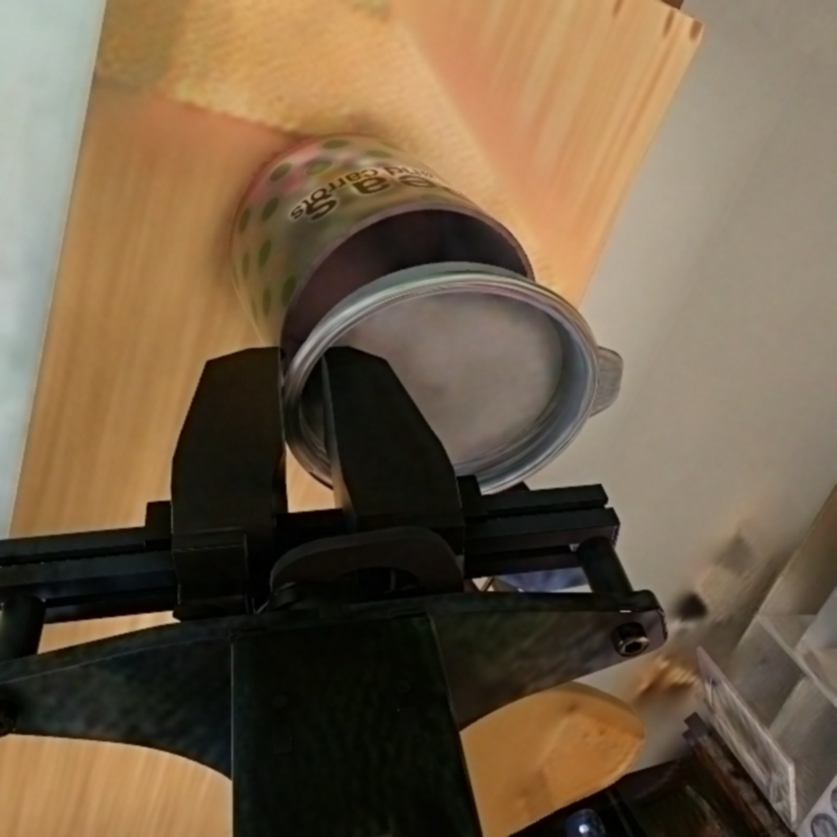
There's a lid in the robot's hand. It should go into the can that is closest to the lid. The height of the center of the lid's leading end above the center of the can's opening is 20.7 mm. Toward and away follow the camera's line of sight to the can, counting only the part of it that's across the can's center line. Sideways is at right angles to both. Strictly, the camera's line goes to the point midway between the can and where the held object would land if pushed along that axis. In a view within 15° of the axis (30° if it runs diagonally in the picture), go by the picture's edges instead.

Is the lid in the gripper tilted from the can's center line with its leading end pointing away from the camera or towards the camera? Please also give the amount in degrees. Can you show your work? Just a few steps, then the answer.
Leading end at [436, 376]
10 mm back along its center line: [445, 411]
If it were straight, that would be at [455, 401]
The difference has a component of 2.4 px away from the camera
At about 3.84 px/mm, that's 2.4 / 3.84 = 0.6 mm
Its back end leans asin(0.6 / 10) = 3° that way, so its leading end points towards the camera
Answer: towards, 3 degrees
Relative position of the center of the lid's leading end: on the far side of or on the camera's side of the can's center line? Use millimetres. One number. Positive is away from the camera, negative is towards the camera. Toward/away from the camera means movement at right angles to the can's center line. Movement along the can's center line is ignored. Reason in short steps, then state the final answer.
Leading end at [436, 376], can at [414, 336]
Gap along the axis ≈ 20.7 mm
Pushed straight in, it lands at [401, 332]
Its miss has a component of 12.1 px towards the camera
Scale that way ≈ 3.64 px/mm
Offset = 12.1 / 3.64 = 3.3 mm
Answer: -3.3
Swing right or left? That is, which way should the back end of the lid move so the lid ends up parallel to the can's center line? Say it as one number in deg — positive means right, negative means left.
17
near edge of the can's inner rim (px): [340, 243]
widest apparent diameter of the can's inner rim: 262 px
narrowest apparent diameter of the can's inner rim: 214 px
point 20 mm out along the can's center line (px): [449, 379]
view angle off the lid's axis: 45 degrees
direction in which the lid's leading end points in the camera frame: [-0.16, -0.72, 0.68]
